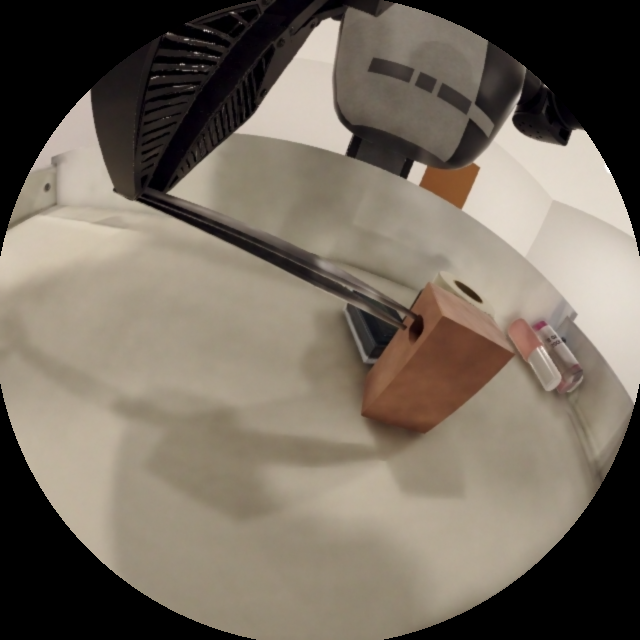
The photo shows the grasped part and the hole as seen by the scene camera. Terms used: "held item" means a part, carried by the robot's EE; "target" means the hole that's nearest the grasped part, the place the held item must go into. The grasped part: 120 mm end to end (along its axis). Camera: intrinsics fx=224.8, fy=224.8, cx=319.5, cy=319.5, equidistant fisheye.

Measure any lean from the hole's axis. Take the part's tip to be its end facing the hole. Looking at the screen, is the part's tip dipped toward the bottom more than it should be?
Yes

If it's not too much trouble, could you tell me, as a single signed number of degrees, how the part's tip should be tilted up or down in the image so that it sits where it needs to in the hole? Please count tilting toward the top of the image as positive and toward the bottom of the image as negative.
+5°

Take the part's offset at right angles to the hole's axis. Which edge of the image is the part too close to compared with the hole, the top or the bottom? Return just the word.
top

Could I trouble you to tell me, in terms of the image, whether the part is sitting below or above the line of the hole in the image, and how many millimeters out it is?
Above, 1.4 mm

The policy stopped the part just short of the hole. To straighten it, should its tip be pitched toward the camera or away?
Its tip should be pitched toward the camera.

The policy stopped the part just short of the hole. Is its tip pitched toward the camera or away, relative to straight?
Its tip is pitched away from the camera.
